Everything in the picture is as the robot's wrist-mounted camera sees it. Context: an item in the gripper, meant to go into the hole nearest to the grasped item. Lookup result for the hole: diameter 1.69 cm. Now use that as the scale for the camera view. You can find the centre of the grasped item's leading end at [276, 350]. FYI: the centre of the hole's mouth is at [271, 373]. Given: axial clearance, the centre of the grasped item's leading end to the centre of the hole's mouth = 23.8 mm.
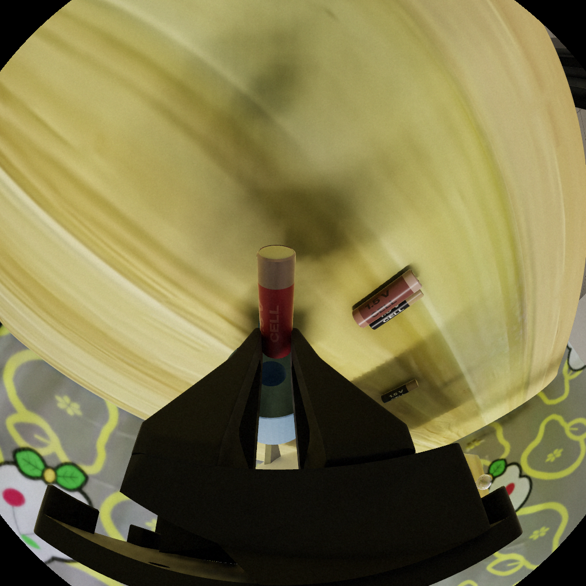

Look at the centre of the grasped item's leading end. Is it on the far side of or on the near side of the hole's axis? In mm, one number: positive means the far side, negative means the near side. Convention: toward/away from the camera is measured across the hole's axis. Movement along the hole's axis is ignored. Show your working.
Leading end at [276, 350], hole at [271, 373]
Gap along the axis ≈ 23.8 mm
Pushed straight in, it lands at [276, 376]
Its miss has a component of 3.1 px to the near side
Scale that way ≈ 1.5 px/mm
Offset = 3.1 / 1.5 = 2.1 mm
Answer: -2.1
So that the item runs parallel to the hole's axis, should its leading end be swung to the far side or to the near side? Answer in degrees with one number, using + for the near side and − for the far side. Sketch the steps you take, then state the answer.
Leading end at [276, 350]
50 mm back along its center line: [276, 252]
If it were straight, that would be at [276, 259]
The difference has a component of 7.2 px to the far side
At about 1.42 px/mm, that's 7.2 / 1.42 = 5.1 mm
Its back end leans asin(5.1 / 50) = 6° that way, so its leading end points to the near side
Answer: -6
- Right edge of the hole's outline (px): [286, 373]
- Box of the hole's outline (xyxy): [255, 361, 286, 386]
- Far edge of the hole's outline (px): [270, 361]
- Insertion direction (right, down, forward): [-0.04, 0.78, 0.63]
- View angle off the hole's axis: 33°
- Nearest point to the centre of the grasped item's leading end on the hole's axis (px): [270, 346]
